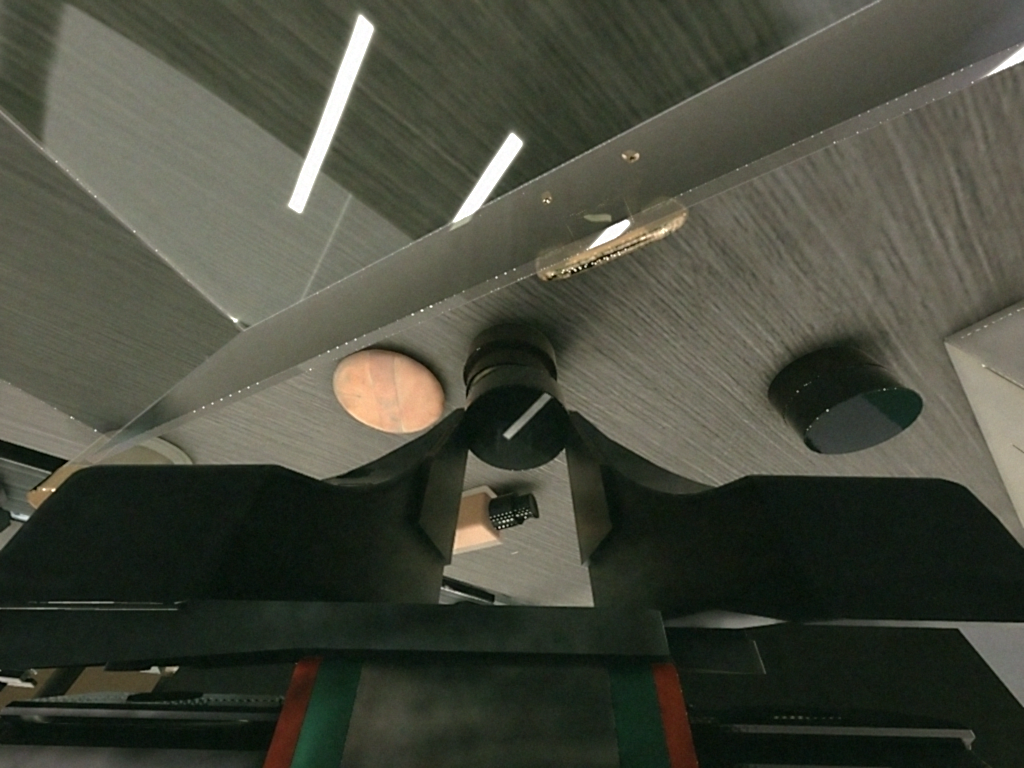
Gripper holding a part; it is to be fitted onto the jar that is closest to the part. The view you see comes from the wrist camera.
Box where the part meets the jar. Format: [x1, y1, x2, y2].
[450, 320, 630, 500]
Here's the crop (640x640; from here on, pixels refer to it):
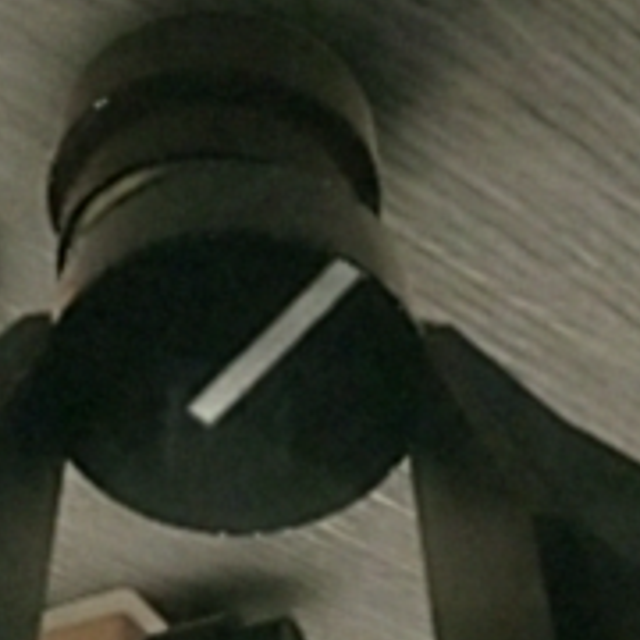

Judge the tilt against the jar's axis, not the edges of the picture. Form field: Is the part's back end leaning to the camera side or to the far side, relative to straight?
The back end leans 9° to the camera side.

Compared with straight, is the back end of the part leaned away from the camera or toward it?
Toward the camera

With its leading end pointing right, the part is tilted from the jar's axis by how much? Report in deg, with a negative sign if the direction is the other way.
0
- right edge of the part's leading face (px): [413, 323]
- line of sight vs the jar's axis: 43 degrees
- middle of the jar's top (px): [211, 276]
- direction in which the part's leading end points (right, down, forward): [0.02, -0.52, 0.86]
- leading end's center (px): [235, 318]
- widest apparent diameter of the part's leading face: 356 px
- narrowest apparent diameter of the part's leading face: 291 px

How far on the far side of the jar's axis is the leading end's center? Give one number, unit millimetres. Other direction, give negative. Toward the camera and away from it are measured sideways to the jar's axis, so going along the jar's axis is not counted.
+3

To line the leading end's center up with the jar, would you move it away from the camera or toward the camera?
toward
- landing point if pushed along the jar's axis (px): [236, 293]
